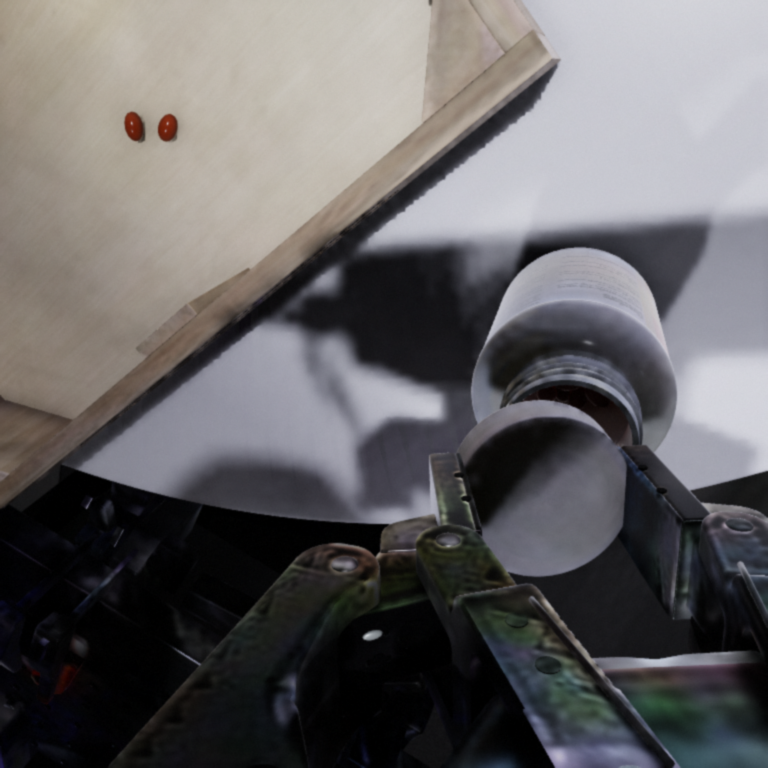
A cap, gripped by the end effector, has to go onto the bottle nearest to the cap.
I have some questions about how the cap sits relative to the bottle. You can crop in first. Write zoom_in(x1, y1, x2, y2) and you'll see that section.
zoom_in(360, 310, 730, 680)
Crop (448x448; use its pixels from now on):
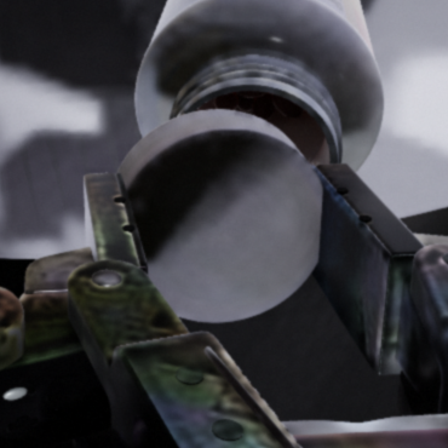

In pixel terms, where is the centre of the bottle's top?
[250, 159]

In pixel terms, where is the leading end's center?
[210, 205]

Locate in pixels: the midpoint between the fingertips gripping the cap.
[211, 214]

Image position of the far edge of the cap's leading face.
[204, 295]

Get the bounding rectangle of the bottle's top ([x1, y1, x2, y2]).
[167, 83, 338, 231]

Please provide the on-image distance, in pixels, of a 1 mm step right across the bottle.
5.0

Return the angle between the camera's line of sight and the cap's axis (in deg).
28°

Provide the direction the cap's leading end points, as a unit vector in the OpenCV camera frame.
[-0.02, -0.29, 0.96]

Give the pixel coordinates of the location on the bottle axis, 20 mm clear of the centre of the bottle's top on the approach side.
[246, 210]

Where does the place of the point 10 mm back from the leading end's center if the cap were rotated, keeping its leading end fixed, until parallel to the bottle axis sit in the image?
[206, 233]

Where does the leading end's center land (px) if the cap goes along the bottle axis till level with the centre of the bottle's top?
[215, 172]

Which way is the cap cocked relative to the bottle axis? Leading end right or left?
left

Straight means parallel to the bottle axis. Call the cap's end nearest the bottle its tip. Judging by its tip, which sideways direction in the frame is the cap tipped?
Left

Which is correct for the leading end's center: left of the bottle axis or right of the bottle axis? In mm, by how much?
left, 7 mm

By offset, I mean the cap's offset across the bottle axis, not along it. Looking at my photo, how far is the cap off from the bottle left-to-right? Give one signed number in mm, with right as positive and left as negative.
-7 mm

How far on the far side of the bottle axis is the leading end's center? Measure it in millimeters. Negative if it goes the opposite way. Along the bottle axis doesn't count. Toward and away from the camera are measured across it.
4

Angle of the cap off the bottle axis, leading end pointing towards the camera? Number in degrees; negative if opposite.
-8

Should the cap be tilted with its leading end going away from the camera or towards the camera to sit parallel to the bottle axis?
towards
